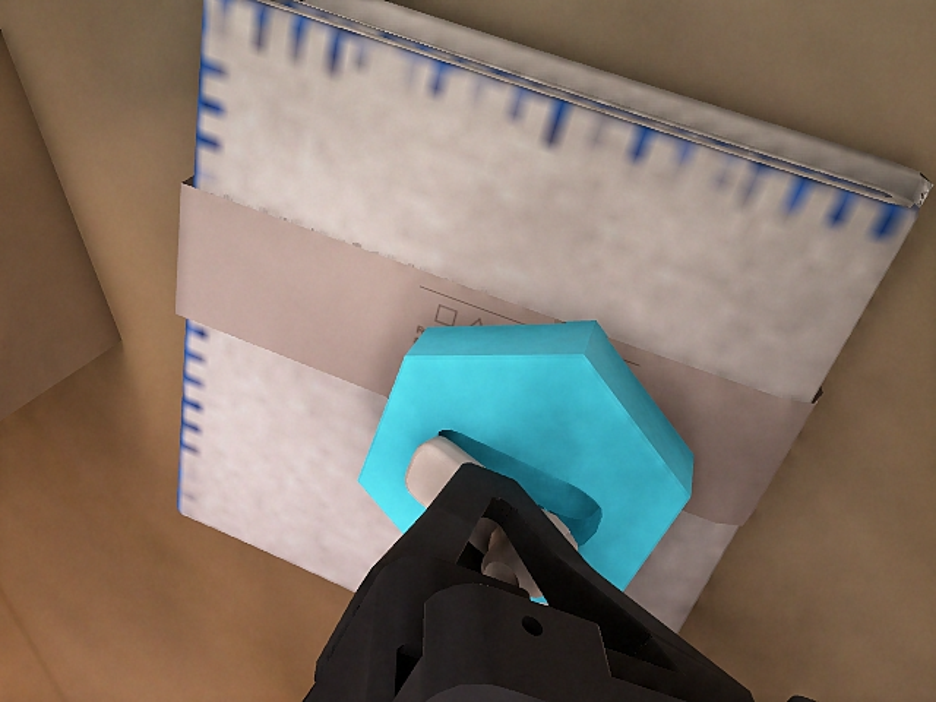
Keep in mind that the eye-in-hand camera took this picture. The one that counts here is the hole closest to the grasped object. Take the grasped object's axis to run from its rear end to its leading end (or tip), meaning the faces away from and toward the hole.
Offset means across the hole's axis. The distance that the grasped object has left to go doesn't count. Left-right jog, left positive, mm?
-1.6 mm

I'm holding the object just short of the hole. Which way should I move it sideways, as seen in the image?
Right.

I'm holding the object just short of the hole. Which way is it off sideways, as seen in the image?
Left.

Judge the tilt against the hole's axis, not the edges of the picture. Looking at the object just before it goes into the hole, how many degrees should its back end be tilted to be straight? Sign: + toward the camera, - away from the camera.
-4.5°

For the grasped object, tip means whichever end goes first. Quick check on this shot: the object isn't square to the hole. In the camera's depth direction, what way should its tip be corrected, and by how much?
Toward the camera, 4.5°

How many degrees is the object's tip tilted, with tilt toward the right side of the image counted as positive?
18.6°

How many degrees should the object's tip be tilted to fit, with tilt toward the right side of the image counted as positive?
-18.6°

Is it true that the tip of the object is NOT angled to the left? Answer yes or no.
yes
